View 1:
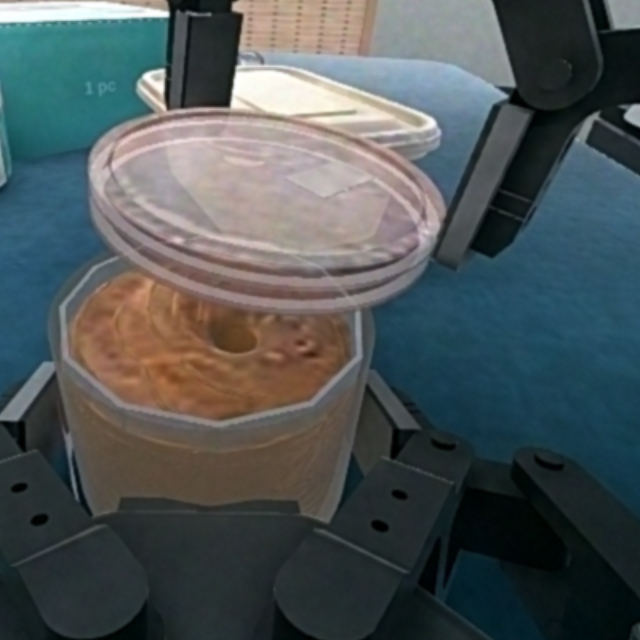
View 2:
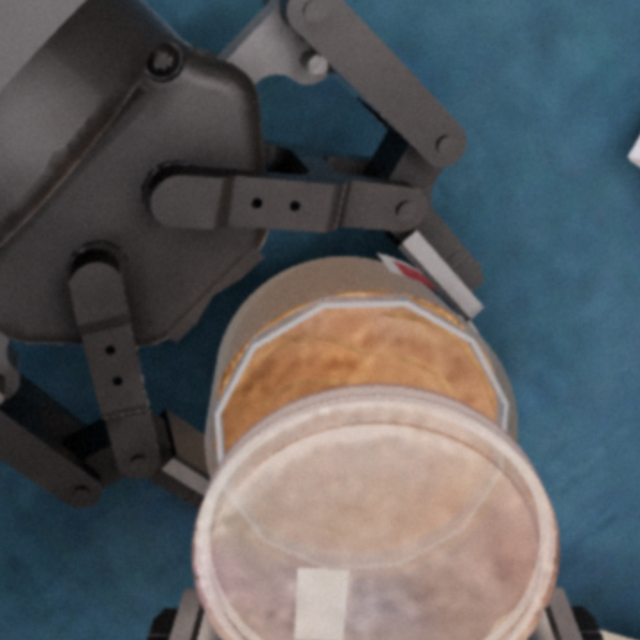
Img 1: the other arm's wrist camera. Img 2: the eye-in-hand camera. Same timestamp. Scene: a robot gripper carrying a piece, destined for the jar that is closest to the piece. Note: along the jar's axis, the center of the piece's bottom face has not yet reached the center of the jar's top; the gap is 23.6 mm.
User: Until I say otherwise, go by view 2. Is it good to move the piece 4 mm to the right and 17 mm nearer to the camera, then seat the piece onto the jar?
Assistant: No. Swing the piece's rear end 6 degrees to the right, pivoting on its leading end. Then make that move, and push it straight on.
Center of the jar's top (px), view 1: (211, 306)
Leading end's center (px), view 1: (259, 206)
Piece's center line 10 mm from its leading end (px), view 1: (266, 170)
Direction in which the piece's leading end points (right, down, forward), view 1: [-0.11, 0.81, 0.57]
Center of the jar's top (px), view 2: (364, 445)
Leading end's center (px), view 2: (375, 549)
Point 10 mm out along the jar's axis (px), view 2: (369, 461)
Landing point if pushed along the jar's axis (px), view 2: (364, 503)
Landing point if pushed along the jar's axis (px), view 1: (253, 281)
